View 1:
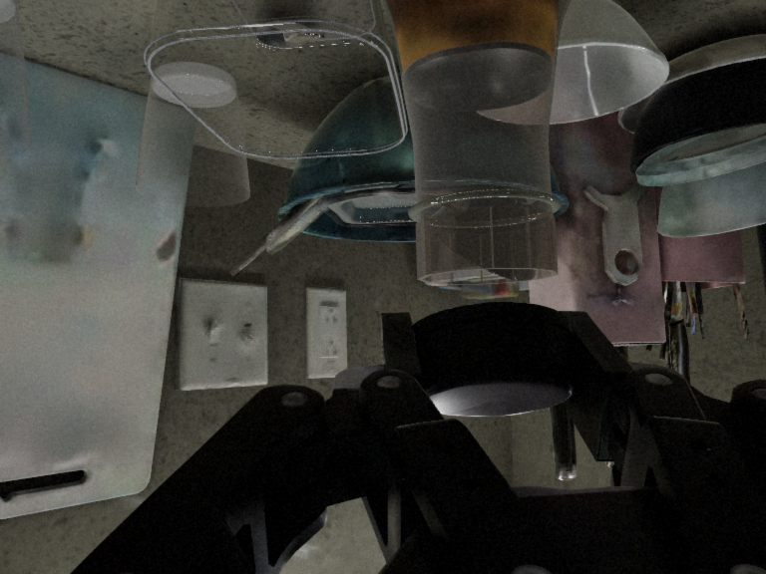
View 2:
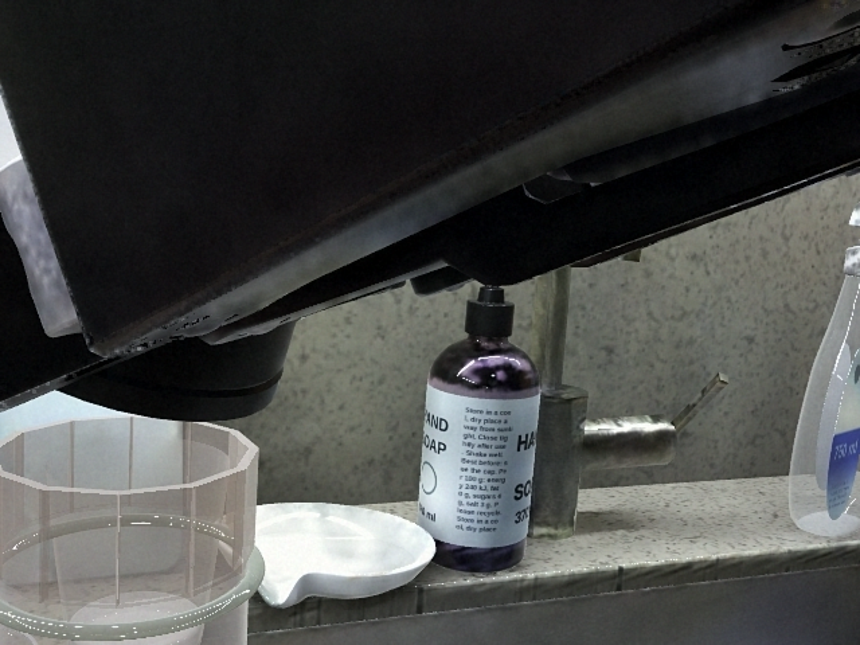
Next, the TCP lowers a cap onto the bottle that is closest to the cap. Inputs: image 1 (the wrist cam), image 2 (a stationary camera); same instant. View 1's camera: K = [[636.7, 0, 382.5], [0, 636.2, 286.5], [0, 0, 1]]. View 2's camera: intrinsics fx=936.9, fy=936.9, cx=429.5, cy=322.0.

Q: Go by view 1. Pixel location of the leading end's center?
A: (486,332)
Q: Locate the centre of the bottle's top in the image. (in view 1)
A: (486,277)
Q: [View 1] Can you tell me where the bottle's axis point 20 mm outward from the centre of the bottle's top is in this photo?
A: (490,355)
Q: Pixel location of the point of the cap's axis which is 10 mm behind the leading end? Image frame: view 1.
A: (490,370)
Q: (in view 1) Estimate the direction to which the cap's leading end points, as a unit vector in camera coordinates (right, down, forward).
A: [-0.02, -0.91, 0.41]
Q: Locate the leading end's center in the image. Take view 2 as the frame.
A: (129,347)
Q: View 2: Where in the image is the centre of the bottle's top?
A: (126,449)
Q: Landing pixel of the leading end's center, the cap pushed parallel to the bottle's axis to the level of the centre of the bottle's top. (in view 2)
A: (127,448)
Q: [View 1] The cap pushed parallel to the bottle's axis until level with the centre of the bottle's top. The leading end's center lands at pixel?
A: (484,277)
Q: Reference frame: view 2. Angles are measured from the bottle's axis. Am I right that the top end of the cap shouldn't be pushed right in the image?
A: Yes
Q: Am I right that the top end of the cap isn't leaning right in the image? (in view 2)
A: No
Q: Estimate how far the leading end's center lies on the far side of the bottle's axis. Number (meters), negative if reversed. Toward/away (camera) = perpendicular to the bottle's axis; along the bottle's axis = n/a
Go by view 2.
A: 0.0006
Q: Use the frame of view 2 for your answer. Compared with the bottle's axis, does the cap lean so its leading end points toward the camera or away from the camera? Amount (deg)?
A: 11° away
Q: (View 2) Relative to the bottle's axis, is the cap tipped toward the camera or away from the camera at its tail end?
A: Toward
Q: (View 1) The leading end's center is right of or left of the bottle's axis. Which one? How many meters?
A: 0.0006 m left
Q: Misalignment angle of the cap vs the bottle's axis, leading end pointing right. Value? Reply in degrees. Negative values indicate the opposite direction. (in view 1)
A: -3
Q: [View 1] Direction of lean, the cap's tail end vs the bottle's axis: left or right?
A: Right
